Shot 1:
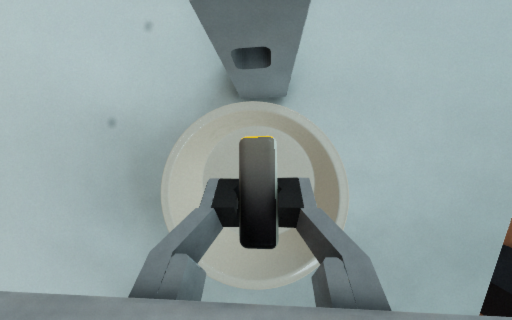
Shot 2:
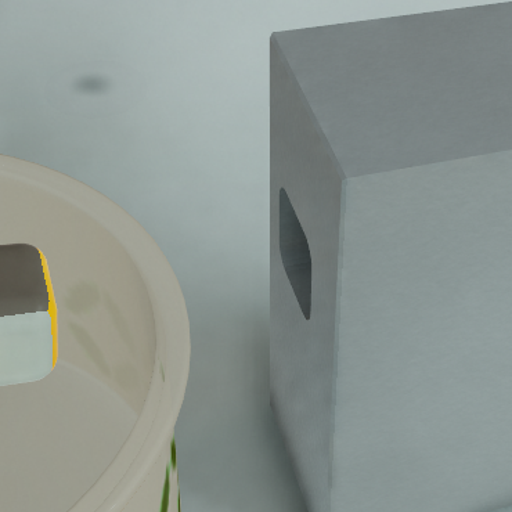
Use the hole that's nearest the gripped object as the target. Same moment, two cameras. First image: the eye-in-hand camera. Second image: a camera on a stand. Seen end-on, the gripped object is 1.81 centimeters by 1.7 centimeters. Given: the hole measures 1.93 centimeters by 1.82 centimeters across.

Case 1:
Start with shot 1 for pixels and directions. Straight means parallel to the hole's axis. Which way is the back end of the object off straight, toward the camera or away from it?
Toward the camera, by 6°.
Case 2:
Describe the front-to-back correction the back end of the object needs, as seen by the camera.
Leaning away from the camera
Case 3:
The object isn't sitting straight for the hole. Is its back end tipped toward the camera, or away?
Toward
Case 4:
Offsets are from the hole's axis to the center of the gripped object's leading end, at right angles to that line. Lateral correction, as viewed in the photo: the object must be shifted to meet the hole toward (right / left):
Left
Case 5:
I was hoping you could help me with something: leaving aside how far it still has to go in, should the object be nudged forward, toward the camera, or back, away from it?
back
